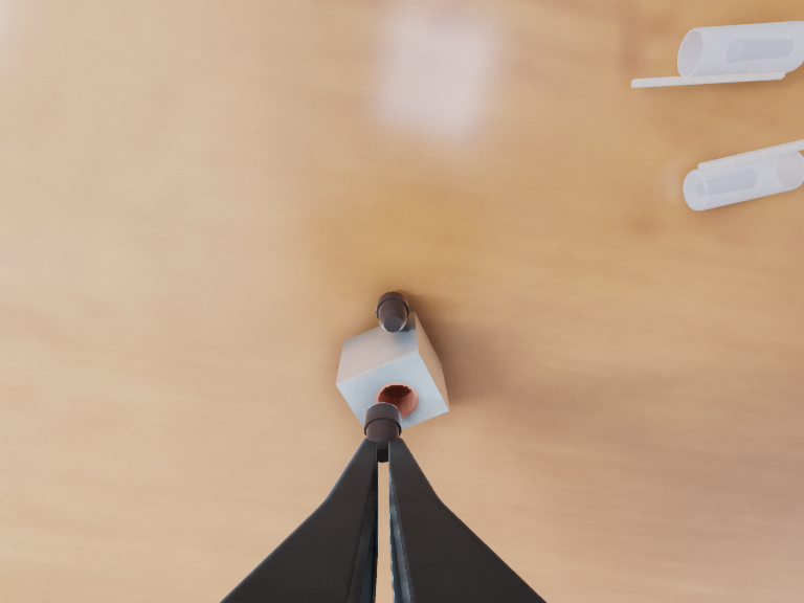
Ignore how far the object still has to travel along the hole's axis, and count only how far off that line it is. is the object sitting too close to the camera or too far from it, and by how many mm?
too far from the camera, 0.8 mm

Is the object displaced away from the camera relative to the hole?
Yes

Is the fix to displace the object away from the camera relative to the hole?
No

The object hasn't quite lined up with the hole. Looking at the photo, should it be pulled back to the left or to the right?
It should be pulled back to the right.

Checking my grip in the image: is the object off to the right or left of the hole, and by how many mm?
Left, 3.6 mm

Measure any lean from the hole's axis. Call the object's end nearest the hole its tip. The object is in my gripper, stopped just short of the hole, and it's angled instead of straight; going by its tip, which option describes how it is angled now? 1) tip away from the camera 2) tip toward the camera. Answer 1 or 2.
2
